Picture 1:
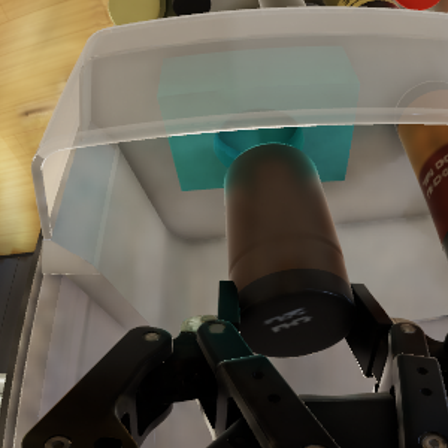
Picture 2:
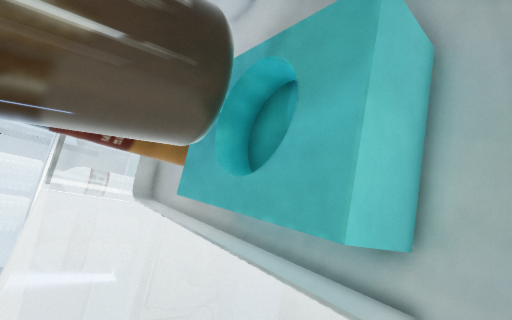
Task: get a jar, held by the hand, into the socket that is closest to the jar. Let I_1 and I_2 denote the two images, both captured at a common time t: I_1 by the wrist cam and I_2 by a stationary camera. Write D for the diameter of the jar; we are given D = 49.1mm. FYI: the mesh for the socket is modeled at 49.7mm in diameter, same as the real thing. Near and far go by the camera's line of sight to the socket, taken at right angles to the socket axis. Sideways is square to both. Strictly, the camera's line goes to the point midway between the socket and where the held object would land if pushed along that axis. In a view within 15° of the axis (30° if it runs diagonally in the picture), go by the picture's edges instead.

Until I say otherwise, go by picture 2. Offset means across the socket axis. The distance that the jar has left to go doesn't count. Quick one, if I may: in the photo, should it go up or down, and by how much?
Down, 4 mm
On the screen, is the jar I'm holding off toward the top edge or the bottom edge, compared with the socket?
top
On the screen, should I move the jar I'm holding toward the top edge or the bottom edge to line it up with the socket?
bottom
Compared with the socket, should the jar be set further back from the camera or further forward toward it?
Further forward
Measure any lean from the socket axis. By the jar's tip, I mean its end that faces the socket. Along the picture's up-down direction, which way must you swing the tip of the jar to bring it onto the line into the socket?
Downward
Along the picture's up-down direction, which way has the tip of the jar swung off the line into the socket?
Upward
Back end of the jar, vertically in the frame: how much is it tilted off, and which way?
9°, down
